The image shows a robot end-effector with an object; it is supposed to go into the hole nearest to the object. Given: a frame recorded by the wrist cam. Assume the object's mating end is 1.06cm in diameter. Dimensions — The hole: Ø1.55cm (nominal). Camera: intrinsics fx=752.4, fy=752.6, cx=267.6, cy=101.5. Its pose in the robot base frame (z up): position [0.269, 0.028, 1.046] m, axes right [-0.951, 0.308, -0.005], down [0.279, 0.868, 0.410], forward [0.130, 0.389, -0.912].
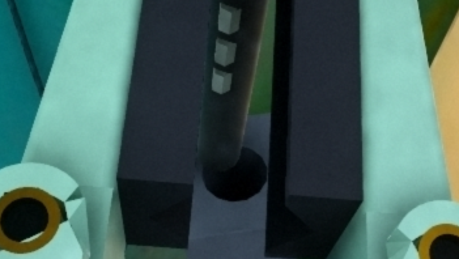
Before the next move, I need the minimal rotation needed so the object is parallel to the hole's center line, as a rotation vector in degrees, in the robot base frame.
[6, 1, 5]

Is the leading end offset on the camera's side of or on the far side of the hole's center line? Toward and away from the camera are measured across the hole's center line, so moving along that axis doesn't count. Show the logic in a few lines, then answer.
Leading end at (217, 154), hole at (234, 172)
Gap along the axis ≈ 0.8 mm
Pushed straight in, it lands at (217, 156)
Its miss has a component of 17.2 px away from the camera
Scale that way ≈ 3.58 px/mm
Offset = 17.2 / 3.58 = 4.8 mm
Answer: far side

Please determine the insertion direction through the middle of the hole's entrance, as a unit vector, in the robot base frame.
[0.29, 0.83, -0.47]

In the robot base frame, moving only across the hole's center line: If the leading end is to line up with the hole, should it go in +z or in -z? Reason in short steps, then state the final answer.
Move right ≈ 3.8 mm, along [-0.95, 0.29, -0.08]
Move away from the camera ≈ -4.8 mm, along [-0.07, -0.47, -0.88]
z: 3.8 × -0.08 + -4.8 × -0.88 = 3.9 mm
Answer: +z

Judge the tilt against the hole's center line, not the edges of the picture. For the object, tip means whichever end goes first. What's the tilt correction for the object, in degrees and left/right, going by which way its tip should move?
5° right

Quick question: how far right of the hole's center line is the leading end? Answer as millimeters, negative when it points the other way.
-3.8

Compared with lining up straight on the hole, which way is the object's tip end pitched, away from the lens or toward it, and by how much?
Away from the lens, 6°

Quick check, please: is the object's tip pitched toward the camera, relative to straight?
No

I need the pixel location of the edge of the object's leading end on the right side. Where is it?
(239, 154)

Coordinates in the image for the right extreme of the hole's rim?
(267, 171)

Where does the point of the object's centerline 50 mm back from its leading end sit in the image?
(234, 25)

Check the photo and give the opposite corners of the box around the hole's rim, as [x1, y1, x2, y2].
[201, 145, 267, 201]

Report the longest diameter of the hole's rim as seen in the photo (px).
66 px

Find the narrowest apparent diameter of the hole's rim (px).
55 px

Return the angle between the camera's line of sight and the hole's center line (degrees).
32°

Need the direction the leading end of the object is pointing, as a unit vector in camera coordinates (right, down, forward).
[-0.12, 0.52, 0.84]
